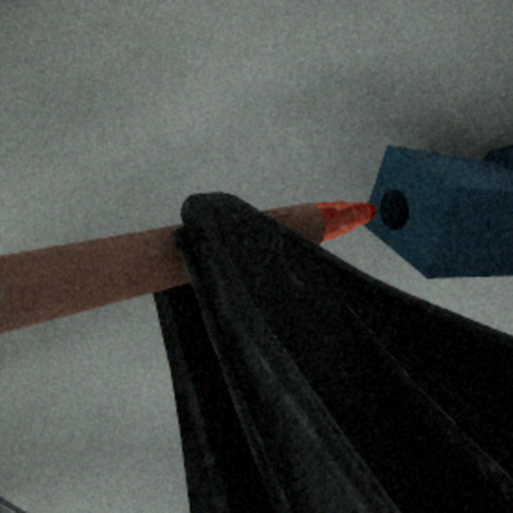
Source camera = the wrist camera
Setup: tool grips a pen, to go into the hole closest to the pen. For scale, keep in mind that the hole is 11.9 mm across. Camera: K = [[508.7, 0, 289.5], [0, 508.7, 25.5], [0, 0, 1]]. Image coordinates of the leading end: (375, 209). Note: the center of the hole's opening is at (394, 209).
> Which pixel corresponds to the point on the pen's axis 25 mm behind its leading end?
(315, 222)
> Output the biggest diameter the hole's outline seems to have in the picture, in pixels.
42
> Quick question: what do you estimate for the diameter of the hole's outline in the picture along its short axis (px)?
29
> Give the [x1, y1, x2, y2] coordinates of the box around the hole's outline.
[380, 189, 409, 230]
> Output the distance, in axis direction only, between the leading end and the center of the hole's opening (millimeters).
8
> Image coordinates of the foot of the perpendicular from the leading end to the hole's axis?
(375, 208)
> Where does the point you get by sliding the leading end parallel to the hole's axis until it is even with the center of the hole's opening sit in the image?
(394, 210)
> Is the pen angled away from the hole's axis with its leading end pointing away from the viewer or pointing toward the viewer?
away
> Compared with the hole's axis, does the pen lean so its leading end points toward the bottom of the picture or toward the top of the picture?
up
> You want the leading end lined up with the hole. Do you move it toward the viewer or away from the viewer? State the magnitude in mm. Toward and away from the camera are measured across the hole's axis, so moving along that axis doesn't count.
0 mm
